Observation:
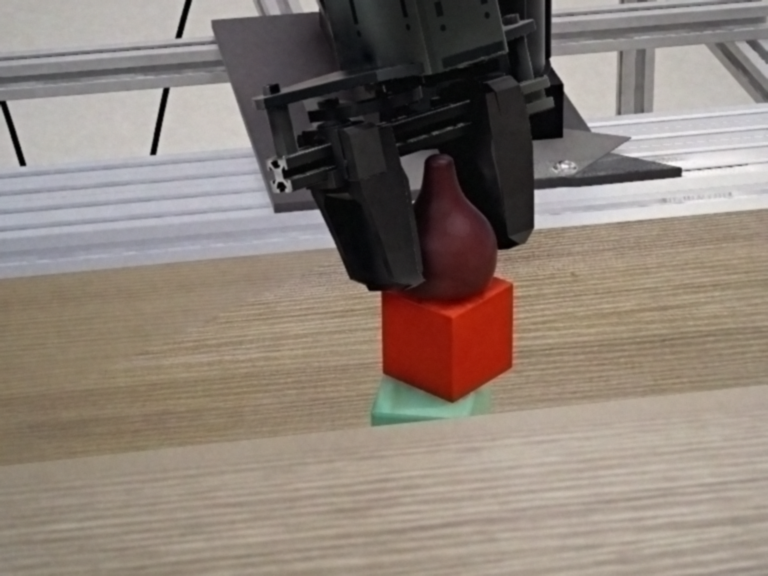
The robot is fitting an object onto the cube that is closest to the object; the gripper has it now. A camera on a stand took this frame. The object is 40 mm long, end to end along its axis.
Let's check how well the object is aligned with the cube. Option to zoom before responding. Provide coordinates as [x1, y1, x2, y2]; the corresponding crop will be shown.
[330, 130, 550, 350]
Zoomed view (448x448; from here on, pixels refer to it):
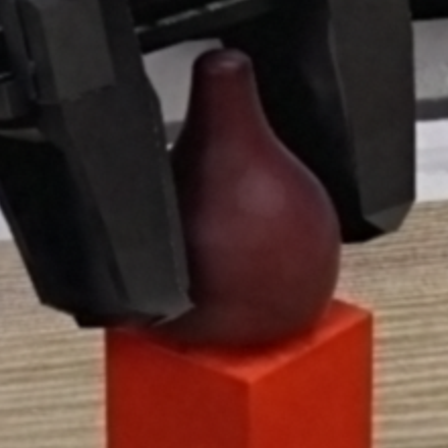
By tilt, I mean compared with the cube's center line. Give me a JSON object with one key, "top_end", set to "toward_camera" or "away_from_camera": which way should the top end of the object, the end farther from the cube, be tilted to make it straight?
{"top_end": "toward_camera"}
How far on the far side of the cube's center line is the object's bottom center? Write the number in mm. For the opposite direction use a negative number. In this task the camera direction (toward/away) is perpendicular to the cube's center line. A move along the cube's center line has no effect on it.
0
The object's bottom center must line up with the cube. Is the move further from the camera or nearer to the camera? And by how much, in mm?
0 mm
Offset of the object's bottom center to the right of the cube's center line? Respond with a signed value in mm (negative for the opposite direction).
-1
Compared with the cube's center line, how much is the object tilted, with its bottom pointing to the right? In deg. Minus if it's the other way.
2
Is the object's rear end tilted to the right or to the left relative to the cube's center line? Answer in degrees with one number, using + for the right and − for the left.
-2
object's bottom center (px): (232, 308)
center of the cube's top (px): (236, 317)
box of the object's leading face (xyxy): [134, 271, 332, 347]
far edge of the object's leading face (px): (232, 271)
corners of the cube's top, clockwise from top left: (97, 325), (224, 257), (376, 309), (250, 380)
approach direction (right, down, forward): [0.02, 0.90, 0.44]
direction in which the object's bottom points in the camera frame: [0.05, 0.92, 0.38]
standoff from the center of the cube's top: 2 mm
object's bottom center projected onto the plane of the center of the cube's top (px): (232, 318)
